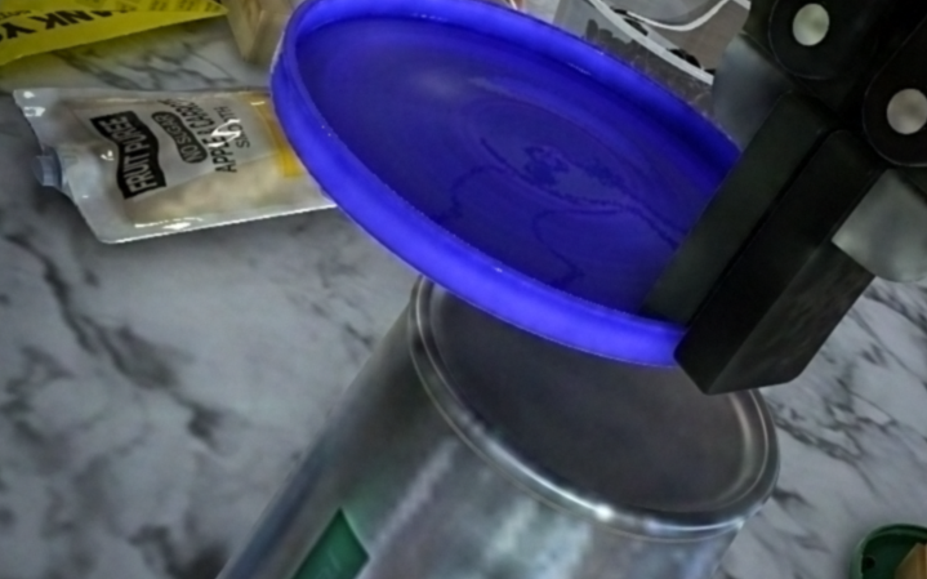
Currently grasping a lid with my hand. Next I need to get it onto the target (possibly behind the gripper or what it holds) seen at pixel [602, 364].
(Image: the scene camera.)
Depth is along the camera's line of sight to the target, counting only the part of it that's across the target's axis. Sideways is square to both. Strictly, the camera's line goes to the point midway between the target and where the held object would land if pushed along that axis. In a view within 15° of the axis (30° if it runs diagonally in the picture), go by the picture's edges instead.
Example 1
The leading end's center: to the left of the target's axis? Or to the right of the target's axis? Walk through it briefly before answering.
Leading end at [541, 171], target at [602, 364]
Gap along the axis ≈ 23.0 mm
Pushed straight on, it lands at [482, 283]
Its miss has a component of 144.7 px left
Scale that way ≈ 6.12 px/mm
Offset = 144.7 / 6.12 = 23.6 mm
Answer: left

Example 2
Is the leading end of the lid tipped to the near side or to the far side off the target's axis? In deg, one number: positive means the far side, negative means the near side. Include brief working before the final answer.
If it were straight, the lid would be seen about 64° from end-on
It's seen about 64° from end-on
Its back end leans 64 - 64 = 0°
Answer: 0

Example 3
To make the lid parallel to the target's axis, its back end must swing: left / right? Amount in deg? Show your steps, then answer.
Leading end at [541, 171]
10 mm back along its center line: [570, 118]
If it were straight, that would be at [569, 118]
The difference has a component of 0.8 px right
At about 6.63 px/mm, that's 0.8 / 6.63 = 0.1 mm
Its back end leans asin(0.1 / 10) = 1° that way, so its leading end points left
Answer: left, 1 deg

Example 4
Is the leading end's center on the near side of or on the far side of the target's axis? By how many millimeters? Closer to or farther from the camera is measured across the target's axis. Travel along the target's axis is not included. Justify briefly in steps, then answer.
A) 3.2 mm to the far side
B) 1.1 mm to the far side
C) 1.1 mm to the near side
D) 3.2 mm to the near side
Leading end at [541, 171], target at [602, 364]
Gap along the axis ≈ 23.0 mm
Pushed straight on, it lands at [482, 283]
Its miss has a component of 10.5 px to the far side
Scale that way ≈ 3.25 px/mm
Offset = 10.5 / 3.25 = 3.2 mm
Answer: A

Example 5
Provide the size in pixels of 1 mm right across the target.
6.2

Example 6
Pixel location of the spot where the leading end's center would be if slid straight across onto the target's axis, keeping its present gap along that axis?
[671, 256]
